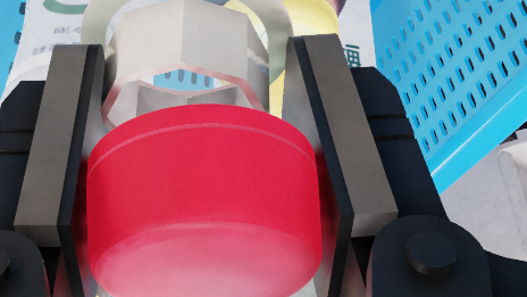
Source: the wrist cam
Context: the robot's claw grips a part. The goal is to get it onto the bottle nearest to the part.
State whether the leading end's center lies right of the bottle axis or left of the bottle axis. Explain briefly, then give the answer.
Leading end at (200, 169), bottle at (182, 117)
Gap along the axis ≈ 11.1 mm
Pushed straight on, it lands at (202, 104)
Its miss has a component of 19.6 px right
Scale that way ≈ 6.92 px/mm
Offset = 19.6 / 6.92 = 2.8 mm
Final answer: right
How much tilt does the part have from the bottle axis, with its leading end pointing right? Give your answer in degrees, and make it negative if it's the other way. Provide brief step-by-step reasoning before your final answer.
Leading end at (200, 169)
10 mm back along its center line: (203, 235)
If it were straight, that would be at (198, 235)
The difference has a component of 5.4 px right
At about 7.78 px/mm, that's 5.4 / 7.78 = 0.7 mm
Its rear end leans asin(0.7 / 10) = 4° that way, so its leading end points left
Final answer: -4
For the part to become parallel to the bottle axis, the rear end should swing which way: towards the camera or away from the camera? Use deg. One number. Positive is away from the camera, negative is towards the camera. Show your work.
Leading end at (200, 169)
10 mm back along its center line: (203, 235)
If it were straight, that would be at (198, 235)
The difference has a component of 0.3 px away from the camera
At about 3.63 px/mm, that's 0.3 / 3.63 = 0.1 mm
Its rear end leans asin(0.1 / 10) = 1° that way, so its leading end points towards the camera
Final answer: -1
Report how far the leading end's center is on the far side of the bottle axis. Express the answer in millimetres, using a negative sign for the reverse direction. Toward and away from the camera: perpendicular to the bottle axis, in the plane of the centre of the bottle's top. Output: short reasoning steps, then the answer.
Leading end at (200, 169), bottle at (182, 117)
Gap along the axis ≈ 11.1 mm
Pushed straight on, it lands at (202, 104)
Its miss has a component of 14.4 px towards the camera
Scale that way ≈ 4.13 px/mm
Offset = 14.4 / 4.13 = 3.5 mm
Final answer: -3.5
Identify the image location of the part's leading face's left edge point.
(87, 171)
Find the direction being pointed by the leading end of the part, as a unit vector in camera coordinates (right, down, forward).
[-0.02, -0.85, 0.53]
